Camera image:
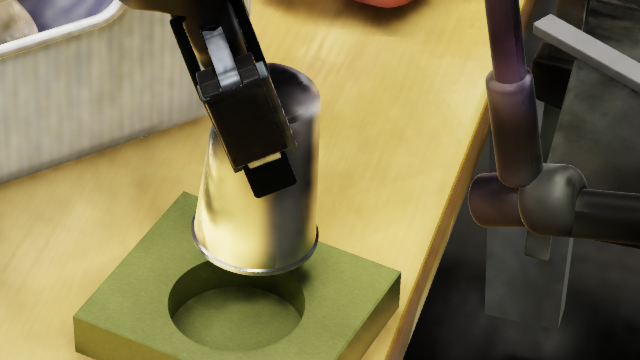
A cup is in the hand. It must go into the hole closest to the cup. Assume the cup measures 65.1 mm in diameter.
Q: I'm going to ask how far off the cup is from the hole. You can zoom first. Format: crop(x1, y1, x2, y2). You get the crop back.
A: crop(150, 80, 430, 360)
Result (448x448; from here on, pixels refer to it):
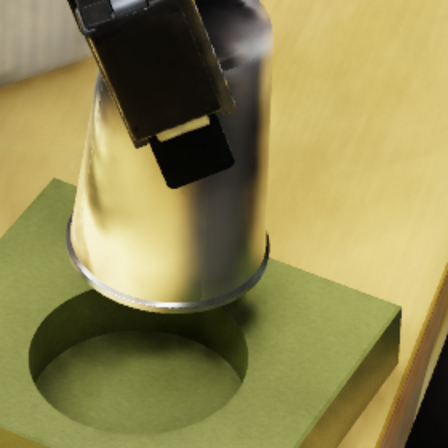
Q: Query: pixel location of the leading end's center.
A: [167, 244]
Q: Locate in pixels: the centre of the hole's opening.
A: [138, 356]
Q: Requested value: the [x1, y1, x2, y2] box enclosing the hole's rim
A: [28, 281, 248, 434]
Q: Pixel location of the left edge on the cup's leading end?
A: [65, 238]
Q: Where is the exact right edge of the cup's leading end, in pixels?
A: [269, 249]
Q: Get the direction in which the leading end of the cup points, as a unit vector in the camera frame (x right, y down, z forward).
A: [-0.10, 0.76, 0.64]
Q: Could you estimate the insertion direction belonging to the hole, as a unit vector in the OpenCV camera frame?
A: [-0.02, 0.76, 0.65]
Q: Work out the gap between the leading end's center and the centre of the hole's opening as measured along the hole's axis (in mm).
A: 31
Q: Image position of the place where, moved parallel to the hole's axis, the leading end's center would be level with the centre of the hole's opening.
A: [167, 315]
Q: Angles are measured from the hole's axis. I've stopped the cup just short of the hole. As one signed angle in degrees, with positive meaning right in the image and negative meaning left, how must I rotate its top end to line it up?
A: -4°
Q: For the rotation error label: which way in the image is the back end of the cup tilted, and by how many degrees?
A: Right, 4°
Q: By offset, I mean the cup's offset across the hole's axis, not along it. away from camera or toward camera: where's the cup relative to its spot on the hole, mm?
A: away from camera, 19 mm
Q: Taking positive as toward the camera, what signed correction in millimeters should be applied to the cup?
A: +19 mm
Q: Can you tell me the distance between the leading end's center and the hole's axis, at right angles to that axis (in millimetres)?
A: 21
